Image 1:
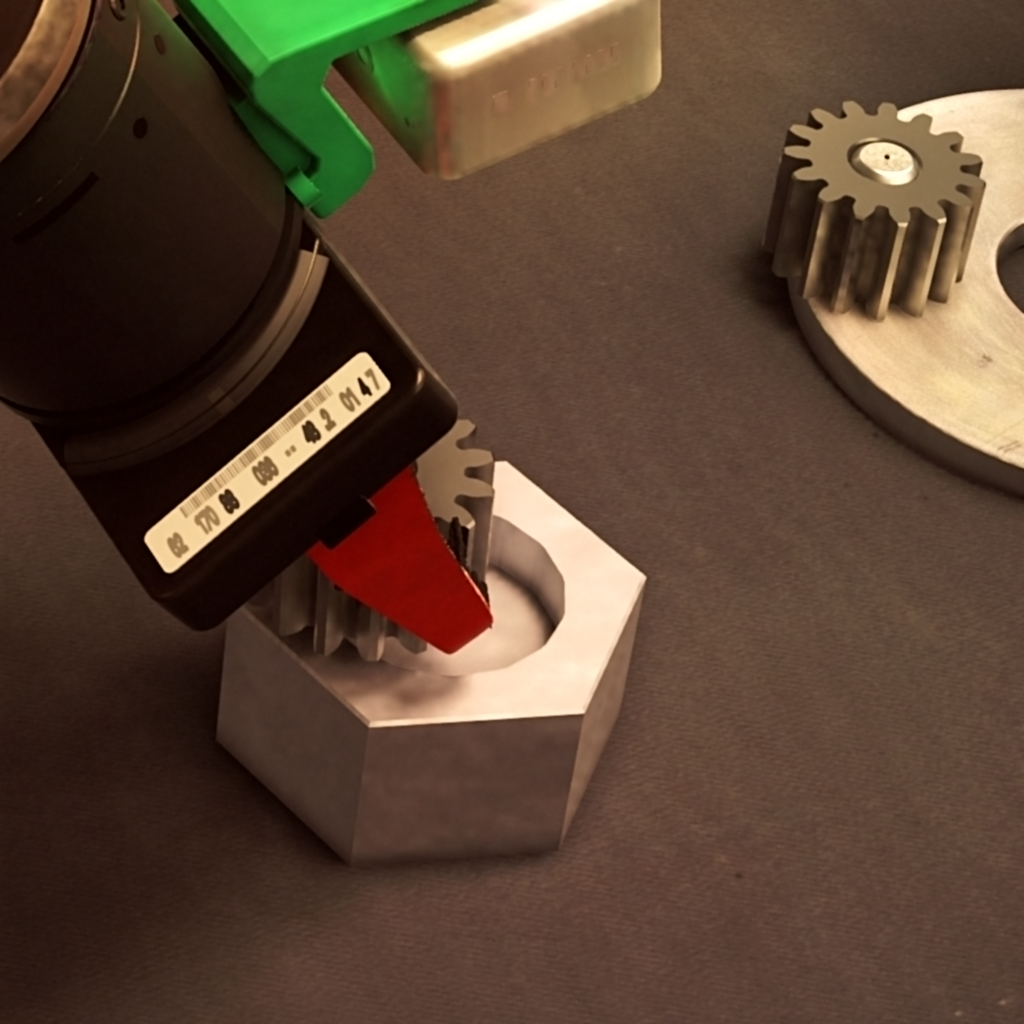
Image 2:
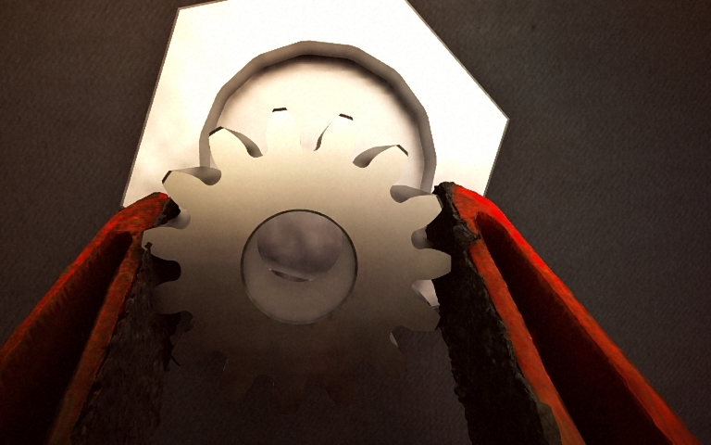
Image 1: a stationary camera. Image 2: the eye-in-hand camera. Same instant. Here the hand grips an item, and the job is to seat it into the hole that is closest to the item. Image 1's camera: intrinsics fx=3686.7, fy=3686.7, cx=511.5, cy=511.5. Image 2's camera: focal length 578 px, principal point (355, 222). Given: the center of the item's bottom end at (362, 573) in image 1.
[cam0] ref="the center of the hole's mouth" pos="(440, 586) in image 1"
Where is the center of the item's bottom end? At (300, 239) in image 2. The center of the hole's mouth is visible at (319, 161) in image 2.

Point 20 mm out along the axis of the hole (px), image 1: (453, 500)
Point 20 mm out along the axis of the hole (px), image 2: (321, 156)
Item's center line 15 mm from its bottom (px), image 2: (299, 254)
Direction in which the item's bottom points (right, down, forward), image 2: [-0.09, -0.12, 0.99]
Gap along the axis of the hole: 4.9 mm
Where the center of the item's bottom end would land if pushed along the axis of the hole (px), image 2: (300, 237)
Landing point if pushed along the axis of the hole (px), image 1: (360, 593)
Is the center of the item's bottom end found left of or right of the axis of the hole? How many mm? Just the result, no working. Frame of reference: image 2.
3.5 mm left
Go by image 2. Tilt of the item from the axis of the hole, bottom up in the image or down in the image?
Up
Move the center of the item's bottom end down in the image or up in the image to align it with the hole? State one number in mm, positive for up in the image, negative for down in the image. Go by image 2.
14.0
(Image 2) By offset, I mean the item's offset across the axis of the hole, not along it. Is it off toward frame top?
No
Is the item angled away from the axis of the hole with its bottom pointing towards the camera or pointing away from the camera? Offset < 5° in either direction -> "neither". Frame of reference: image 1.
neither
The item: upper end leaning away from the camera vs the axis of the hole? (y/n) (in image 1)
No
